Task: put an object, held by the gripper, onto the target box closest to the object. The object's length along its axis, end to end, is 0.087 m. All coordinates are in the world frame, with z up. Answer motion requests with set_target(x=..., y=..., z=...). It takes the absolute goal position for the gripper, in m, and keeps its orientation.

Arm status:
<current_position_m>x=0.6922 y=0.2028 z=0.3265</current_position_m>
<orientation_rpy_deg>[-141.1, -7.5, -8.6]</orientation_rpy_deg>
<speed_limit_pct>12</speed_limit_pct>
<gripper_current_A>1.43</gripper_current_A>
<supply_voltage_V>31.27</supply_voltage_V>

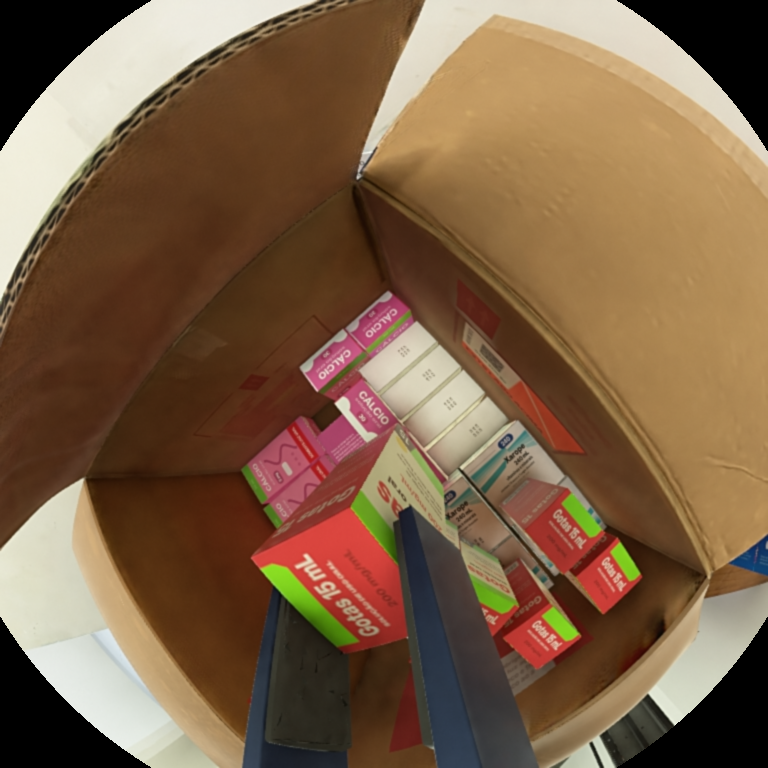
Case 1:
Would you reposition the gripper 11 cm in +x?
set_target(x=0.8022, y=0.2028, z=0.3265)
